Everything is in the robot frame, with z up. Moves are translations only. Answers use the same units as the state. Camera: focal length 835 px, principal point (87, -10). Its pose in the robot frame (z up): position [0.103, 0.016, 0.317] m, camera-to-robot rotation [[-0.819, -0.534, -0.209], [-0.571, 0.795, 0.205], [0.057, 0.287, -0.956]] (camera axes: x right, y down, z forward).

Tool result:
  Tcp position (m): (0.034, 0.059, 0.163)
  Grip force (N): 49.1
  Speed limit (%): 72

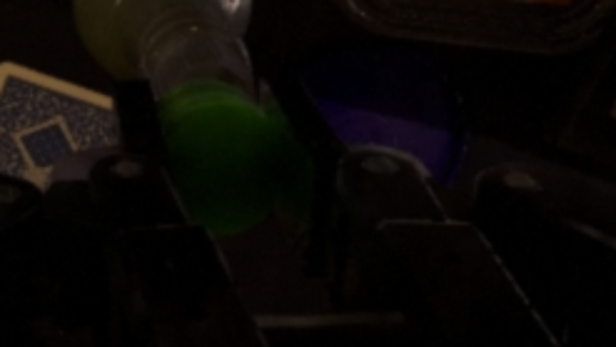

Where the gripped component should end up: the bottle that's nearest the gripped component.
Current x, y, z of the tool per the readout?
(0.034, 0.059, 0.163)

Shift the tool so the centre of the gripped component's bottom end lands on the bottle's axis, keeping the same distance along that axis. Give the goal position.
(0.035, 0.053, 0.163)
